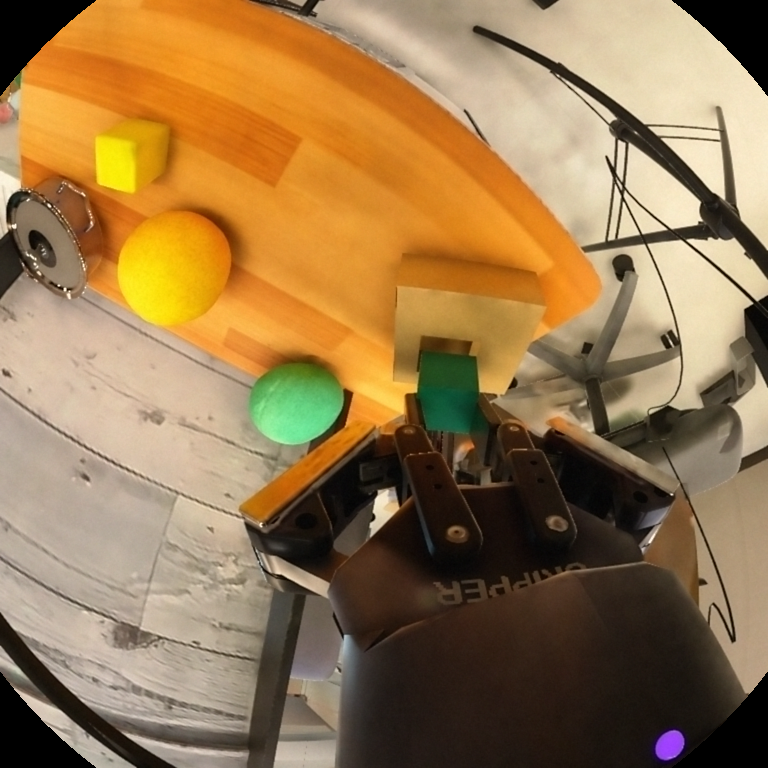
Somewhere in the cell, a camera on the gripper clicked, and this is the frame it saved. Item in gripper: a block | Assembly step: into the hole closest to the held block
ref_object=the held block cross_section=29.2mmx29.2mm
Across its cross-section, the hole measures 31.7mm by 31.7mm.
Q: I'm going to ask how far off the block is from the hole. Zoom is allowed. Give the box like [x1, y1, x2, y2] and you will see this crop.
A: [370, 270, 530, 430]
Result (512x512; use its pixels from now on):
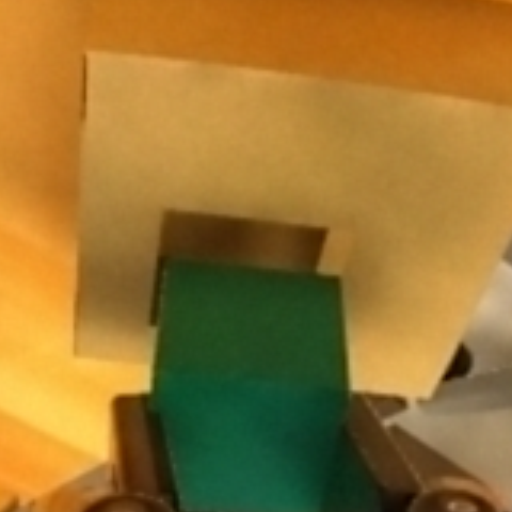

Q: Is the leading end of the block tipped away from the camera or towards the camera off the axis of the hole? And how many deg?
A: Away, 14.7°

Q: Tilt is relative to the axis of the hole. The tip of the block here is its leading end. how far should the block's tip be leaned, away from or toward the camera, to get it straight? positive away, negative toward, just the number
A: -14.7°

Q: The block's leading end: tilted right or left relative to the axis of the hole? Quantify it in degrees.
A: 0.0°

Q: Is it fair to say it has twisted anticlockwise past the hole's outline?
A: Yes

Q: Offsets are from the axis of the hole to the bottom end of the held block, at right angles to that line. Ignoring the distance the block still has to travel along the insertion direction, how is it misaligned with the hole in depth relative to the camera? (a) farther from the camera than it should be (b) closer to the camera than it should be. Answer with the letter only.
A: a

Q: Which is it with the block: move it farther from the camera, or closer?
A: Move it closer to the camera, 5.4 mm.

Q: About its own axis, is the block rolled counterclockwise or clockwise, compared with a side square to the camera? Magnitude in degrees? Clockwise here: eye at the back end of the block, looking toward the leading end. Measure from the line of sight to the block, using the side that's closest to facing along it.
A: Clockwise, 5.0°
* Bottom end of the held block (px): (245, 334)
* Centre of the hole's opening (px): (246, 282)
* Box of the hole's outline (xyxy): [147, 208, 355, 346]
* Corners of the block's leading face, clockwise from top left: (166, 255), (341, 273), (315, 405), (156, 389)
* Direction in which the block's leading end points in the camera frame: [0.17, -0.64, 0.75]
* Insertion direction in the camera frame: [0.14, -0.81, 0.57]
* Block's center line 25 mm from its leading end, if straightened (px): (240, 459)
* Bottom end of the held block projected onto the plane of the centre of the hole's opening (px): (246, 301)
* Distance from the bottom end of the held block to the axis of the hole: 5.4 mm
